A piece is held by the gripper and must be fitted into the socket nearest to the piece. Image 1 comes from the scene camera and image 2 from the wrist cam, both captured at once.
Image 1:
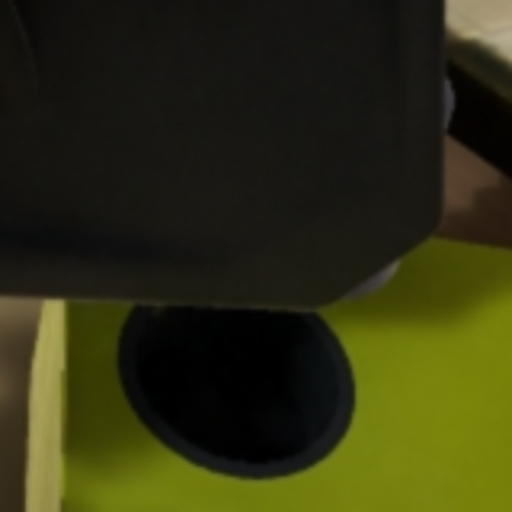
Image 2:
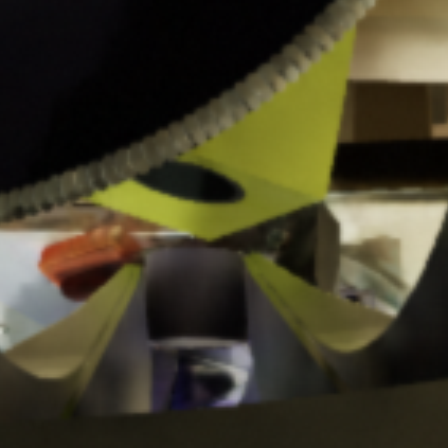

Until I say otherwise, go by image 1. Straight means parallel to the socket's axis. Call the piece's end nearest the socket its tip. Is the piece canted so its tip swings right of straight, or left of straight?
Right

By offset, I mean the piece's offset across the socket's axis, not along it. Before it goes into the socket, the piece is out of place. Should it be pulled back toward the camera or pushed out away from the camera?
Pulled back

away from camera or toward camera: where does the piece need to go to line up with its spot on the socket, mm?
toward camera, 6 mm

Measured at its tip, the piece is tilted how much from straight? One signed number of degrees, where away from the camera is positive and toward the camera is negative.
-9°
